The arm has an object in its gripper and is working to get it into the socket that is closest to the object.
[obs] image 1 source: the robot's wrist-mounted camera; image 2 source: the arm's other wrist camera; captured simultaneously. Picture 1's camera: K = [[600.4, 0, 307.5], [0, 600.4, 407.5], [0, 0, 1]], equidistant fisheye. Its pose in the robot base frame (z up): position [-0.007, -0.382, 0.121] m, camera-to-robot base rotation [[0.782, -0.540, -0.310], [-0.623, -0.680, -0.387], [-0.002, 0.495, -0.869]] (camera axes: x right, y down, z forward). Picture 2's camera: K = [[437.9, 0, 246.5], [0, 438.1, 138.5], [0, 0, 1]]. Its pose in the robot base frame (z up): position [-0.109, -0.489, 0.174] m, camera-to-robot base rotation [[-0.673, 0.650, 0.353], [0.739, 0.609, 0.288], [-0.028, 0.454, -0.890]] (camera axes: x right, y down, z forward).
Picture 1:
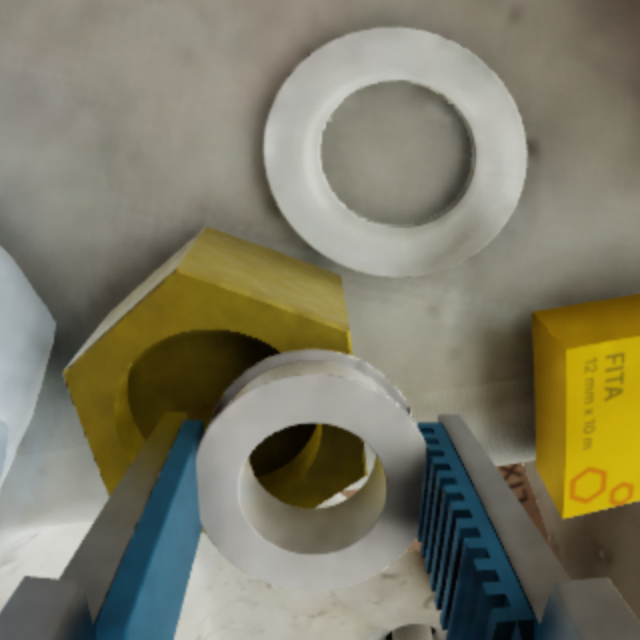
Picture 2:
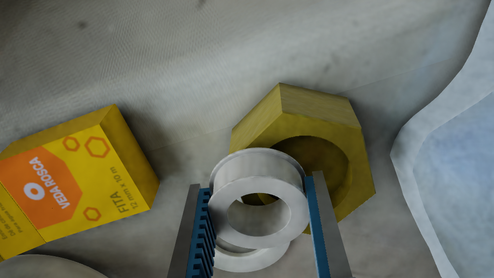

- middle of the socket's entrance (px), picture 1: [215, 427]
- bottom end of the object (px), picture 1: [312, 451]
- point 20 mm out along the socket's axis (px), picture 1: [198, 497]
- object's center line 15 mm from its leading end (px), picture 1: [312, 491]
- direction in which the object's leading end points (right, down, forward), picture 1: [0.00, -0.33, 0.95]
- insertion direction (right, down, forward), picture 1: [0.00, -0.50, 0.87]
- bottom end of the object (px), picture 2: [257, 185]
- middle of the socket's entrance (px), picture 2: [302, 179]
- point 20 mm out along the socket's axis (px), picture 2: [307, 210]
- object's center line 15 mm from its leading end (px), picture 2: [258, 214]
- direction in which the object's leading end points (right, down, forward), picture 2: [0.00, -0.61, 0.79]
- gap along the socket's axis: 4.0 mm
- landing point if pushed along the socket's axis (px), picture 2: [257, 179]
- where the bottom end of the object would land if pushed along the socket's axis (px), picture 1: [312, 439]
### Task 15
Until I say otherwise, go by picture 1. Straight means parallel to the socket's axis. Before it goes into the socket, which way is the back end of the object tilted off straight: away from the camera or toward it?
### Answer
The back end is tilted 11° toward the camera.
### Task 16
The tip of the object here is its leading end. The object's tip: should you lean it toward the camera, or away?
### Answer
toward
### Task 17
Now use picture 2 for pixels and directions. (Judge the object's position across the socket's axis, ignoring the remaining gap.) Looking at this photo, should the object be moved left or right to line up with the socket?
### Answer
It should be moved right.
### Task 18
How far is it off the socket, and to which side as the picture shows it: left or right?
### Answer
17.2 mm to the left
